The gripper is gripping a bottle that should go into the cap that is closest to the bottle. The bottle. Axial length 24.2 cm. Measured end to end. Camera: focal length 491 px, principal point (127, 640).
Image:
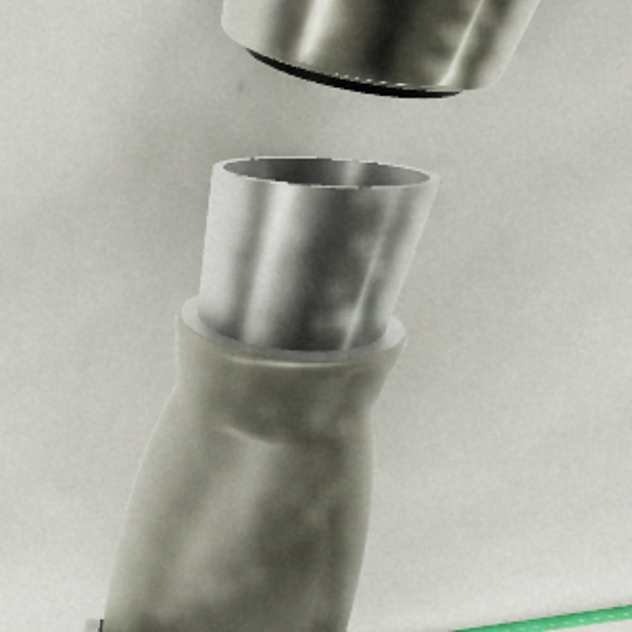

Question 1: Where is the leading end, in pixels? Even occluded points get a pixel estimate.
(323, 170)

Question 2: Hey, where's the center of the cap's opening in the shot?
(354, 61)

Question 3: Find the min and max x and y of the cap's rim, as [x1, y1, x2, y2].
[247, 32, 462, 97]

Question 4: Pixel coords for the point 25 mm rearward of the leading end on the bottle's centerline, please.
(280, 357)

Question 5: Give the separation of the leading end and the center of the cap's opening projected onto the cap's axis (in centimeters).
0.70

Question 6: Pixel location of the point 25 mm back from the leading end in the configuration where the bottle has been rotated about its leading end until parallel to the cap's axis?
(267, 345)

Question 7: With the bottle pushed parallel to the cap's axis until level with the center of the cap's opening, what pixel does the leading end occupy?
(345, 100)

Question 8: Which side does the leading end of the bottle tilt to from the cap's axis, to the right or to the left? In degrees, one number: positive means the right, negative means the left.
-7

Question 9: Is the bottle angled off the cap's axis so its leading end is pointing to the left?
Yes

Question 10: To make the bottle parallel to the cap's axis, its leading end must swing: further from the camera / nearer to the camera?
Nearer

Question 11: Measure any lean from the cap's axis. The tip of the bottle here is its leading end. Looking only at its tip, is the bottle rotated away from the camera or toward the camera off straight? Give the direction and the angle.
Away from the camera, 9°

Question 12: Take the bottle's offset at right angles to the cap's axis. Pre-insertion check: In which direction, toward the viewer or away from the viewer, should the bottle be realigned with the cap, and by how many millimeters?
Away from the viewer, 22.7 mm

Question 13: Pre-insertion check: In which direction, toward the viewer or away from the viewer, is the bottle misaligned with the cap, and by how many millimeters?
Toward the viewer, 22.7 mm
